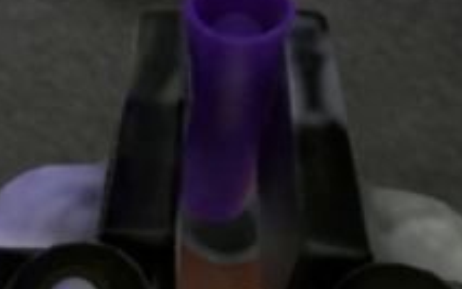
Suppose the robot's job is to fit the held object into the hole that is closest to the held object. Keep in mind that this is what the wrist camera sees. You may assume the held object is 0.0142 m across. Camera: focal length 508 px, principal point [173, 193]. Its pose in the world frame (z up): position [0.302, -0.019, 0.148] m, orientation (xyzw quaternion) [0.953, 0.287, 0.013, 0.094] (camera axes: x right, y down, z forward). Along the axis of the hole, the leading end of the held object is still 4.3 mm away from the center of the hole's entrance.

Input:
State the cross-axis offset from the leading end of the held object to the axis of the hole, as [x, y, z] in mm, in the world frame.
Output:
[3.6, -0.5, 1.3]
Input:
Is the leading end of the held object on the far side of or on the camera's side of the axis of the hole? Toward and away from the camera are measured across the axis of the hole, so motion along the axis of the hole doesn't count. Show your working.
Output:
Leading end at [214, 191], hole at [226, 210]
Gap along the axis ≈ 4.3 mm
Pushed straight in, it lands at [213, 198]
Its miss has a component of 9.1 px away from the camera
Scale that way ≈ 4.61 px/mm
Offset = 9.1 / 4.61 = 2.0 mm
Final answer: Far side
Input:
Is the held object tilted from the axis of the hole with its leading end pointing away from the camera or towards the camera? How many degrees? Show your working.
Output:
If it were straight, the held object would be seen about 20° from end-on
It's seen about 31° from end-on
Its back end leans 31 - 20 = 11° away from the camera, so its leading end points towards the camera
Final answer: 11° towards
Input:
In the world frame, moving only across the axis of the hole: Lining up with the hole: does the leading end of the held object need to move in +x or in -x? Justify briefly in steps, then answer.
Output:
Move right ≈ 3.3 mm, along [0.93, 0.36, 0.11]
Move away from the camera ≈ -2.0 mm, along [-0.26, 0.83, -0.49]
x: 3.3 × 0.93 + -2.0 × -0.26 = 3.6 mm
Final answer: +x
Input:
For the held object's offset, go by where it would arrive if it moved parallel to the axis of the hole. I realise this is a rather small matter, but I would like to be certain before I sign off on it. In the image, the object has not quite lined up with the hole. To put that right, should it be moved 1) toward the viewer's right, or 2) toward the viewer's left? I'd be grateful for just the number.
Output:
1
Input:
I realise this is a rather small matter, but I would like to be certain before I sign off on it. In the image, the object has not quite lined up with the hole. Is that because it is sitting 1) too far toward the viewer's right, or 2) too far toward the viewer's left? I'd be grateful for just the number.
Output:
2
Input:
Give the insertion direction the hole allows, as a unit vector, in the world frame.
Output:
[0.26, -0.43, -0.86]
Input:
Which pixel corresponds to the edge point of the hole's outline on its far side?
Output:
[235, 172]
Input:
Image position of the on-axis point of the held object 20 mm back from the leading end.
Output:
[223, 128]
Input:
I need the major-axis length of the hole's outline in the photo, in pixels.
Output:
87
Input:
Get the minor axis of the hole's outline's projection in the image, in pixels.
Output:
82
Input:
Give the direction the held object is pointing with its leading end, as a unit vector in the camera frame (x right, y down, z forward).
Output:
[0.00, 0.51, 0.86]
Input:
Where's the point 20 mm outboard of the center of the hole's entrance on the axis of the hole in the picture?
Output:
[237, 174]
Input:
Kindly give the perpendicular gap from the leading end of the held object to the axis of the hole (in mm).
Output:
3.8
